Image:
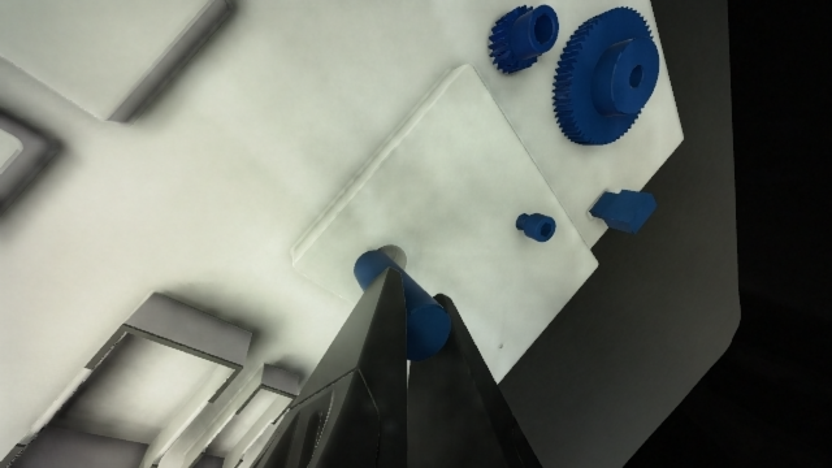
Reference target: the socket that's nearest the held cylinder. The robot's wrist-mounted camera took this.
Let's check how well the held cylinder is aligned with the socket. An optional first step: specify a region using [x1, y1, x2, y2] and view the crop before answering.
[310, 210, 500, 400]
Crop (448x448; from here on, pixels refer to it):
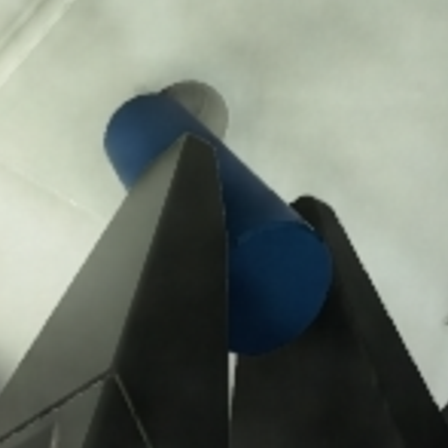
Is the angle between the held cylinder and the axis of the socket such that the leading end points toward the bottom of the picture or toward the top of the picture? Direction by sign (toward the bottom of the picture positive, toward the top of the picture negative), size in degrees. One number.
4
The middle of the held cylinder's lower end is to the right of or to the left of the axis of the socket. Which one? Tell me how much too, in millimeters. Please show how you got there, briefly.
Leading end at [148, 135], socket at [185, 124]
Gap along the axis ≈ 2.8 mm
Pushed straight in, it lands at [145, 129]
Its miss has a component of 41.0 px to the left
Scale that way ≈ 5.39 px/mm
Offset = 41.0 / 5.39 = 7.6 mm
So: Left, 7.6 mm
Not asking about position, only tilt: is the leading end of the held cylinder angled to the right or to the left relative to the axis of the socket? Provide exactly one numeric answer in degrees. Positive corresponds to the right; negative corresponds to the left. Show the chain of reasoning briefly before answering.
Leading end at [148, 135]
30 mm back along its center line: [208, 212]
If it were straight, that would be at [199, 228]
The difference has a component of 10.0 px to the right
At about 7.21 px/mm, that's 10.0 / 7.21 = 1.4 mm
Its tail end leans asin(1.4 / 30) = 3° that way, so its leading end points to the left
So: -3
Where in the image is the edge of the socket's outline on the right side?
[228, 117]
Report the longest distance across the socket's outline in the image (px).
92 px
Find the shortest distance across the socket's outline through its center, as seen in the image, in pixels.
79 px
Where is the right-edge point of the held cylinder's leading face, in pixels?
[191, 127]
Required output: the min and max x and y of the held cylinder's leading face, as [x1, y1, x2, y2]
[103, 91, 191, 178]
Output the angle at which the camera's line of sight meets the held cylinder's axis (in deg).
26°
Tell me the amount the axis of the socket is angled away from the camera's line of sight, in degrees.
29°
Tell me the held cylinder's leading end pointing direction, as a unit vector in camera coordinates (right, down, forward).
[-0.41, -0.23, 0.88]
